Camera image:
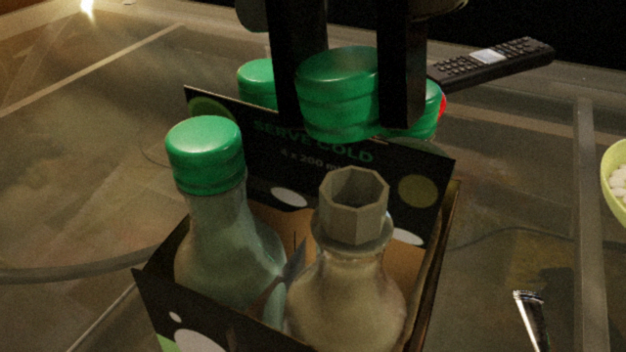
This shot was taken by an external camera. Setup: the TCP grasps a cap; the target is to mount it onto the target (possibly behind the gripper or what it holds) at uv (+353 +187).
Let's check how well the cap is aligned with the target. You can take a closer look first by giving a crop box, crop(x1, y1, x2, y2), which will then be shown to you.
crop(210, 10, 470, 270)
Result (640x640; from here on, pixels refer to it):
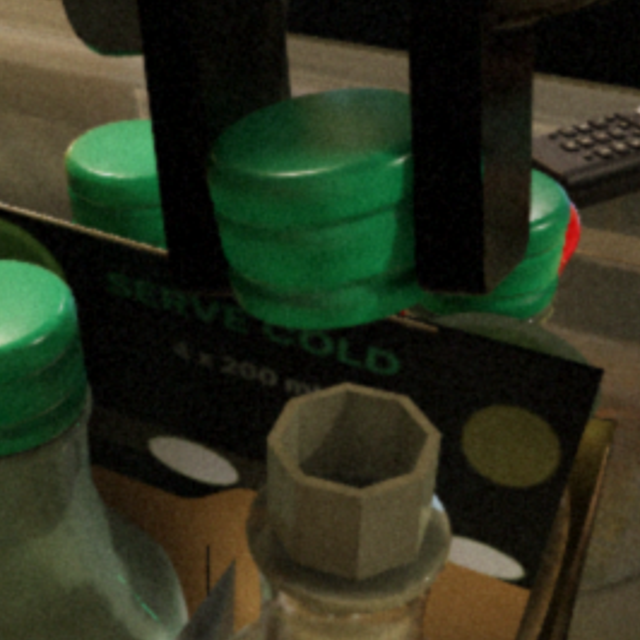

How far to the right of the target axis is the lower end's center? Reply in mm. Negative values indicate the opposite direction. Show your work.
Lower end at x=343, y=272, target at x=353, y=436
Gap along the axis ≈ 17.2 mm
Pushed straight on, it lands at x=337, y=390
Its miss has a component of 18.2 px to the left
Scale that way ≈ 8.3 px/mm
Offset = 18.2 / 8.3 = 2.2 mm
Answer: -2.2

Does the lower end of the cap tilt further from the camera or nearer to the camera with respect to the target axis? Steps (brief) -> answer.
Lower end at x=343, y=272
10 mm back along its center line: x=328, y=191
If it were straight, that would be at x=347, y=192
The difference has a component of 2.5 px further from the camera
At about 4.43 px/mm, that's 2.5 / 4.43 = 0.6 mm
Its upper end leans asin(0.6 / 10) = 3° that way, so its lower end points nearer to the camera
Answer: Nearer

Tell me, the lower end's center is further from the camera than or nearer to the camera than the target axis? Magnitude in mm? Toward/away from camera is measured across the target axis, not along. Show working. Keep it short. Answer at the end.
Lower end at x=343, y=272, target at x=353, y=436
Gap along the axis ≈ 17.2 mm
Pushed straight on, it lands at x=337, y=390
Its miss has a component of 45.1 px further from the camera
Scale that way ≈ 5.3 px/mm
Offset = 45.1 / 5.3 = 8.5 mm
Answer: Further, 8.5 mm

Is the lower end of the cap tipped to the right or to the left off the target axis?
Right

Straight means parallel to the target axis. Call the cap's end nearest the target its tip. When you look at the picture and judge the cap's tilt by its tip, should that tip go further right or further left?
The tip should go further left.

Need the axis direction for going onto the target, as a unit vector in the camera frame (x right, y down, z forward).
[0.01, 0.77, 0.64]

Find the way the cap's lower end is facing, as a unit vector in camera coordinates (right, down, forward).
[0.21, 0.80, 0.56]
